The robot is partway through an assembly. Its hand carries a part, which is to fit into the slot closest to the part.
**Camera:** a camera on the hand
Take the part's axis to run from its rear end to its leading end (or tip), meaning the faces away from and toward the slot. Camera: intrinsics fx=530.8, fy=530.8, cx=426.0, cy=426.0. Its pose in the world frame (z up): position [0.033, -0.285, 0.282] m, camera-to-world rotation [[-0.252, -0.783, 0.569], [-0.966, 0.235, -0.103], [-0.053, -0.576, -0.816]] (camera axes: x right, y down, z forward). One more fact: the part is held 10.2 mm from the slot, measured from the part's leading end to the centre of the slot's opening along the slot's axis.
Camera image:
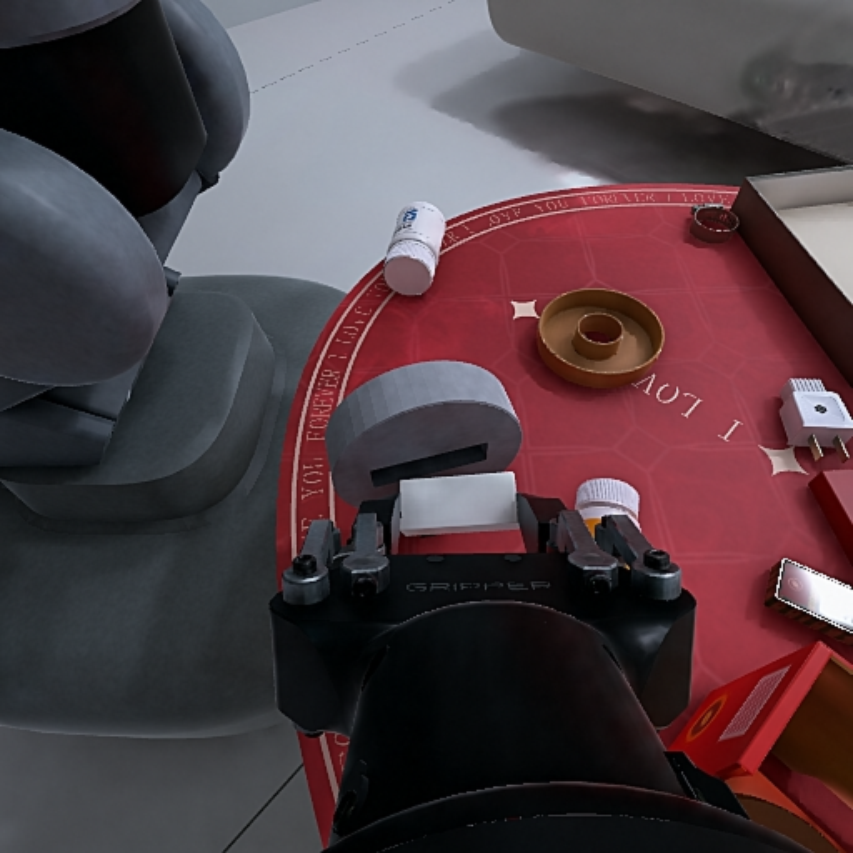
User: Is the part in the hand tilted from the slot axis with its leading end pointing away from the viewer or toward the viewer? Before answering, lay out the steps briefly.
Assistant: If it were straight, the part would be seen about 62° from end-on
It's seen about 71° from end-on
Its rear end leans 71 - 62 = 9° away from the viewer, so its leading end points toward the viewer
Final answer: toward

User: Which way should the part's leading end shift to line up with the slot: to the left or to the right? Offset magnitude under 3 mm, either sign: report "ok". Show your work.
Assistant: Leading end at (457, 479), slot at (430, 465)
Gap along the axis ≈ 10.2 mm
Pushed straight in, it lands at (451, 460)
Its miss has a component of 21.3 px to the right
Scale that way ≈ 2.22 px/mm
Offset = 21.3 / 2.22 = 9.6 mm
Final answer: left

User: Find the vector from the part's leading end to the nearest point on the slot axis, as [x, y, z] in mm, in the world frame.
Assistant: [0.0, 9.7, 0.6]

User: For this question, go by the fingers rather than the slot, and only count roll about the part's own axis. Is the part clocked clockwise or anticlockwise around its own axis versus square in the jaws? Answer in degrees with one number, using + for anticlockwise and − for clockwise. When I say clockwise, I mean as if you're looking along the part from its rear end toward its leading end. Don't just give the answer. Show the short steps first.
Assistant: Across its leading end, its midline runs from (402, 483) to (514, 475)
Square in the fingers, that would run from (400, 480) to (514, 478)
So it's rolled about 10° anticlockwise
Final answer: 10

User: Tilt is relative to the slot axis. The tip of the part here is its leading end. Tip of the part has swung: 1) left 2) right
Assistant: 2

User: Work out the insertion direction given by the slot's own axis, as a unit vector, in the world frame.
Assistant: [1.00, 0.00, 0.00]

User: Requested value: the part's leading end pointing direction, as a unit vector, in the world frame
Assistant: [0.95, -0.25, 0.18]

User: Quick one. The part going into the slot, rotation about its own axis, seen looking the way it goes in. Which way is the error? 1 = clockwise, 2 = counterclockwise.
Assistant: 2

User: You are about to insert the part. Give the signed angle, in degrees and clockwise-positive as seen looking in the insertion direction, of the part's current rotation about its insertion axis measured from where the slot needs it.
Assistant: -10°

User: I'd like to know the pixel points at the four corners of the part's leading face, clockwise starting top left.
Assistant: (399, 479), (513, 471), (515, 479), (405, 487)

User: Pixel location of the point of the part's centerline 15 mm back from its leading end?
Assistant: (458, 512)

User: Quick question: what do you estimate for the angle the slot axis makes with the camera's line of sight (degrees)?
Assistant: 59

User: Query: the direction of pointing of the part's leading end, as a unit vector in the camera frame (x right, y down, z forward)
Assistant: [-0.01, -0.91, 0.42]
